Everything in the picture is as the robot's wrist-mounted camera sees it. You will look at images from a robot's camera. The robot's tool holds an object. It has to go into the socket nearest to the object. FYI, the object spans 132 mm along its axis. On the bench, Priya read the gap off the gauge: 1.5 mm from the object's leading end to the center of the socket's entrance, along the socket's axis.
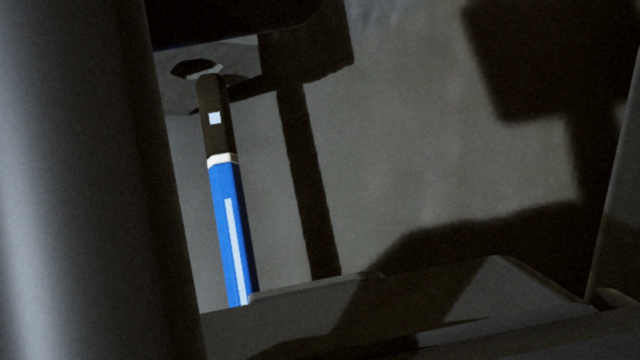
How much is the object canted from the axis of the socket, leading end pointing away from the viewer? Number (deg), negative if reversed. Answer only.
1
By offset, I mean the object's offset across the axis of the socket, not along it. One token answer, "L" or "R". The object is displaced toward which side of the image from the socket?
R
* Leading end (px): [209, 75]
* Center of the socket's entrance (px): [196, 69]
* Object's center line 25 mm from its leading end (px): [223, 164]
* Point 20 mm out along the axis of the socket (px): [205, 141]
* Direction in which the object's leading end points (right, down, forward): [-0.18, -0.95, 0.24]
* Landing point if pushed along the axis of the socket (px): [208, 70]
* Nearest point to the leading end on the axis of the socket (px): [197, 74]
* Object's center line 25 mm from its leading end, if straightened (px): [221, 165]
